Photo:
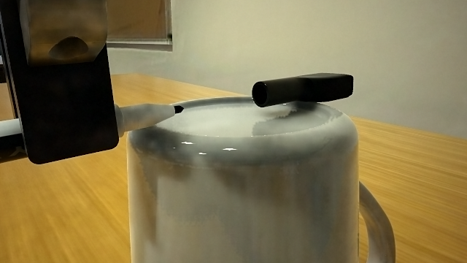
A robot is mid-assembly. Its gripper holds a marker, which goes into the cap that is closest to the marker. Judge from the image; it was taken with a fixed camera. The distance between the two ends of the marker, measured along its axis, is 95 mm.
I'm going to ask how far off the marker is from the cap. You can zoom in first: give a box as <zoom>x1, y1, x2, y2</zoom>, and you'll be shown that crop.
<zoom>80, 0, 340, 260</zoom>
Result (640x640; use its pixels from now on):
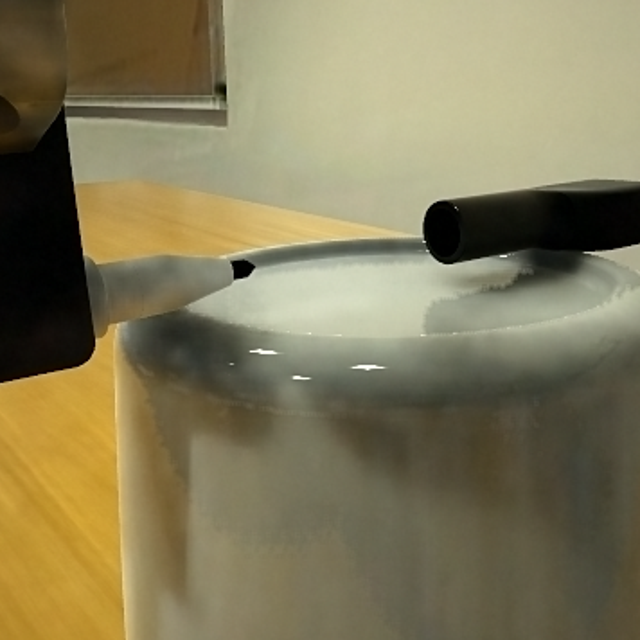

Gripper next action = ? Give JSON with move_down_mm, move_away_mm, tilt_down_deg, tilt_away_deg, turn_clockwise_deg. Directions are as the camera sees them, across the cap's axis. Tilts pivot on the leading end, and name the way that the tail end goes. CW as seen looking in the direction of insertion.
{"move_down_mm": -0.3, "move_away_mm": 1.7, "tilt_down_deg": -1, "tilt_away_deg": -4, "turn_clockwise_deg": 0}

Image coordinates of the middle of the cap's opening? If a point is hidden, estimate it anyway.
(443, 232)

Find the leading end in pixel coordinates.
(256, 266)

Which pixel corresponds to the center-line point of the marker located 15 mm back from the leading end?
(144, 286)

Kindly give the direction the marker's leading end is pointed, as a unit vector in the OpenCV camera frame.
[0.82, -0.20, 0.54]

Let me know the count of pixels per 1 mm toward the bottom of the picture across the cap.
6.6

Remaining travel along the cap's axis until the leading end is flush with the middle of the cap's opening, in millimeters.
34.1 mm

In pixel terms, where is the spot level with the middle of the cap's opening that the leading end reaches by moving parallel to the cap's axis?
(450, 233)
